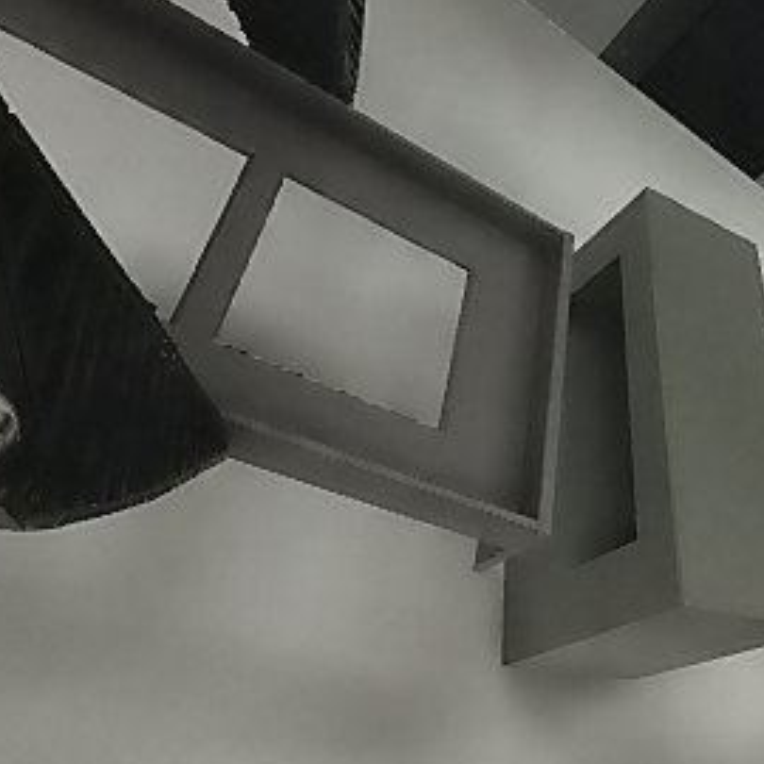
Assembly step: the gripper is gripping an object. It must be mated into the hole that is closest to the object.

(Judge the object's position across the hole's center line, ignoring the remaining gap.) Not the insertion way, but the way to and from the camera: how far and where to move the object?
14.4 mm farther from the camera
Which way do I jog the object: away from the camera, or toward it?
away
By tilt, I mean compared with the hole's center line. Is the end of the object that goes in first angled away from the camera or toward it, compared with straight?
toward
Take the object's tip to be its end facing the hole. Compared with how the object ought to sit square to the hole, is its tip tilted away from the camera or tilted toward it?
Toward it
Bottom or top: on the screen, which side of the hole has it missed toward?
bottom
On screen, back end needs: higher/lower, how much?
Lower, 6°
